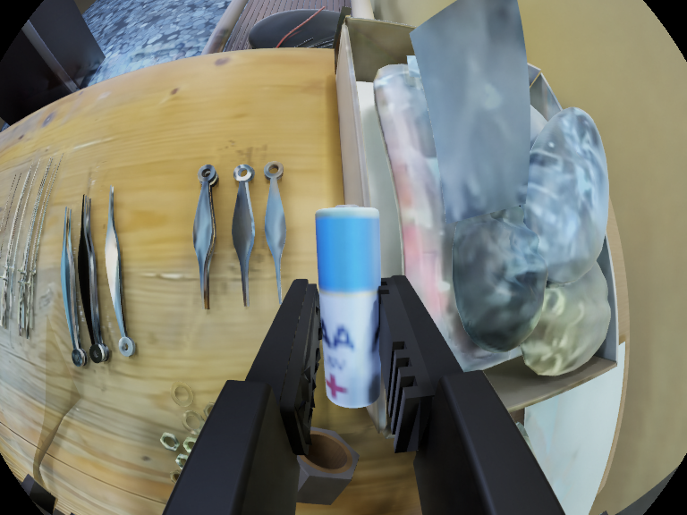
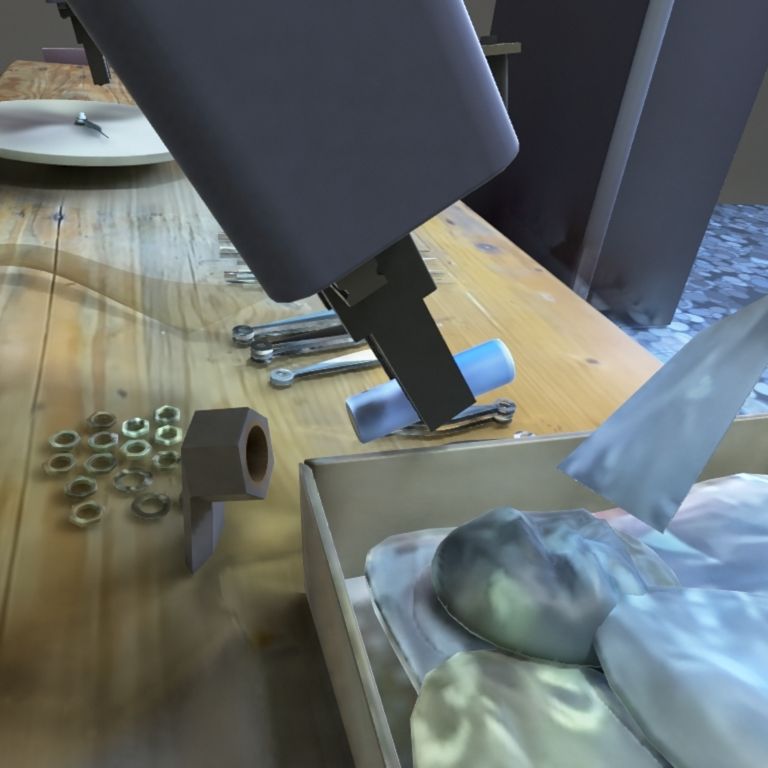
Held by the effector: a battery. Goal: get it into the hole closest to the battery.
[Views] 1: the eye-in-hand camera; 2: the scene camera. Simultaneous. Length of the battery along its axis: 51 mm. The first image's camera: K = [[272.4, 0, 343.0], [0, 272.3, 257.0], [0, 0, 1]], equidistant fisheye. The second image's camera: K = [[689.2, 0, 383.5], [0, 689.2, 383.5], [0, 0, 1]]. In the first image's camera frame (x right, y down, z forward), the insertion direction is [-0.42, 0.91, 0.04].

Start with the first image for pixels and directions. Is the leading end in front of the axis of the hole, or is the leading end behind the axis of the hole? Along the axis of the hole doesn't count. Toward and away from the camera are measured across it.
in front
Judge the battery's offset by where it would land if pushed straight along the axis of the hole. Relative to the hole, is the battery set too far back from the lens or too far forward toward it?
Too far forward toward the lens, 8 mm.
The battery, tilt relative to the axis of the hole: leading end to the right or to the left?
right
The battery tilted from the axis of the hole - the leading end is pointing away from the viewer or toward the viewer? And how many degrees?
away, 14°
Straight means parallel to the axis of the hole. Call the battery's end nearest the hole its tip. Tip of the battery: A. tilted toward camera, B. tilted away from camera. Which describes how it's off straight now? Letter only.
B
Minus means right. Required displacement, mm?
-1 mm
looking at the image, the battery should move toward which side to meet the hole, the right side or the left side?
the right side
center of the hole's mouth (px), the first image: (323, 450)
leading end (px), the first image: (353, 395)
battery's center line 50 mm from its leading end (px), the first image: (347, 209)
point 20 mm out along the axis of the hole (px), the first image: (348, 411)
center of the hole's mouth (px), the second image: (257, 453)
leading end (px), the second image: (352, 422)
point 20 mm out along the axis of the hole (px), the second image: (321, 450)
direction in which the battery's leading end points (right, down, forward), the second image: [-0.91, 0.36, -0.18]
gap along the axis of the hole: 30 mm
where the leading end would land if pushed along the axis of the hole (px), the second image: (254, 428)
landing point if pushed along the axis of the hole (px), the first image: (313, 460)
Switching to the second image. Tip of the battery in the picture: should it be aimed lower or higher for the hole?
higher
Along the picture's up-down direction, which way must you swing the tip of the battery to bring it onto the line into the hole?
Upward
